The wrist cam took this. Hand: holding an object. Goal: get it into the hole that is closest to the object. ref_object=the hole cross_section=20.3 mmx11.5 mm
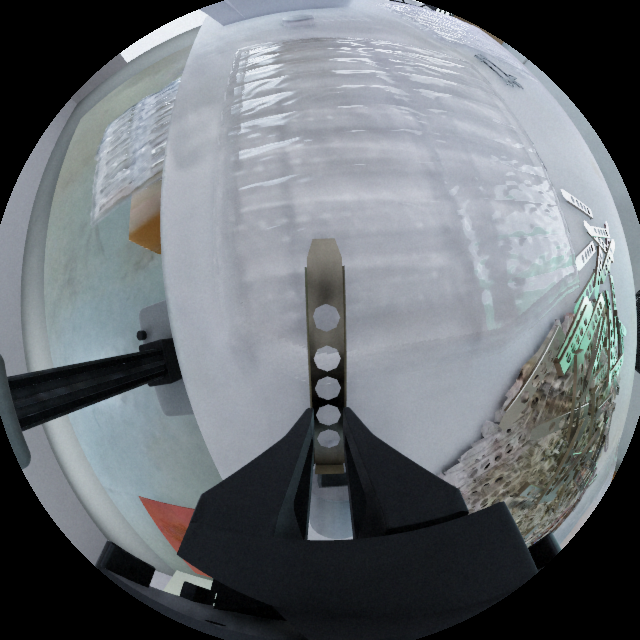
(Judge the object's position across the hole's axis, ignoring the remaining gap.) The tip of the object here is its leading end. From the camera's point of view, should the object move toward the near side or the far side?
Toward the near side.
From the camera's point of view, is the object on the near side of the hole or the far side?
The far side.
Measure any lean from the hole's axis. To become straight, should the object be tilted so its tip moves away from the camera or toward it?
It should be tilted so its tip moves toward the camera.
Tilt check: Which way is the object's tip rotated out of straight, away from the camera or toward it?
The tip is rotated 7° away from the camera.
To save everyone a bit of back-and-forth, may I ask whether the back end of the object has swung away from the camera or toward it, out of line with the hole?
Toward
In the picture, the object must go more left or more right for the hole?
More right
